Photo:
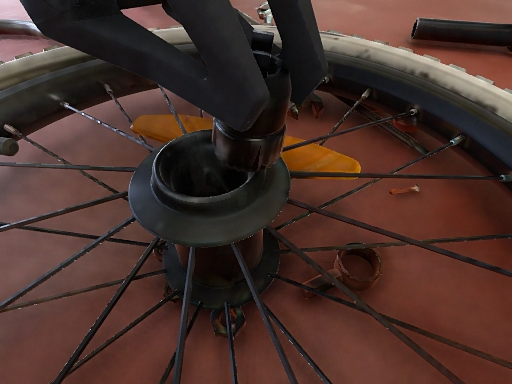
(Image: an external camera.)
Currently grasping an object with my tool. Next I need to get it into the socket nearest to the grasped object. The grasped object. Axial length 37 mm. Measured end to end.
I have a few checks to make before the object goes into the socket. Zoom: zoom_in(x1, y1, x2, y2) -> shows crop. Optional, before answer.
zoom_in(130, 0, 420, 290)
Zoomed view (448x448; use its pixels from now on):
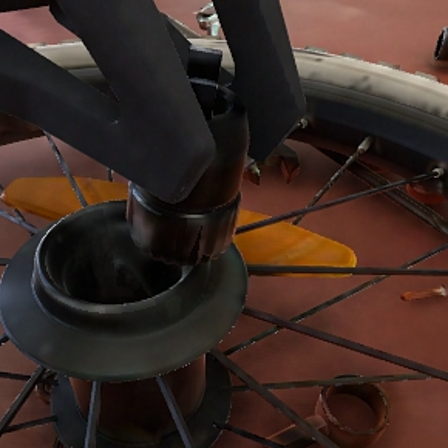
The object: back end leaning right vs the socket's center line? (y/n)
yes
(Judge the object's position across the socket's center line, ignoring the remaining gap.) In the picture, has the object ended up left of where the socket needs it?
No
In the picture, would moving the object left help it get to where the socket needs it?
Yes
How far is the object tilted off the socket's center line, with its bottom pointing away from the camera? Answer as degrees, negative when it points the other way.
1.0
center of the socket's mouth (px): x=120, y=247
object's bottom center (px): x=179, y=234
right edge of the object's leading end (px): x=229, y=235
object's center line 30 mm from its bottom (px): x=197, y=104
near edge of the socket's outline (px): x=121, y=302
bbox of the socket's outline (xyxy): [43, 202, 195, 303]
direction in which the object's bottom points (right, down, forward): [-0.13, 0.67, 0.73]
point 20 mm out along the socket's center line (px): x=108, y=169
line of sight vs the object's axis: 50.4°
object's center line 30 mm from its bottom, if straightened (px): x=175, y=102
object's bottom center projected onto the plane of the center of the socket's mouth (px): x=179, y=244
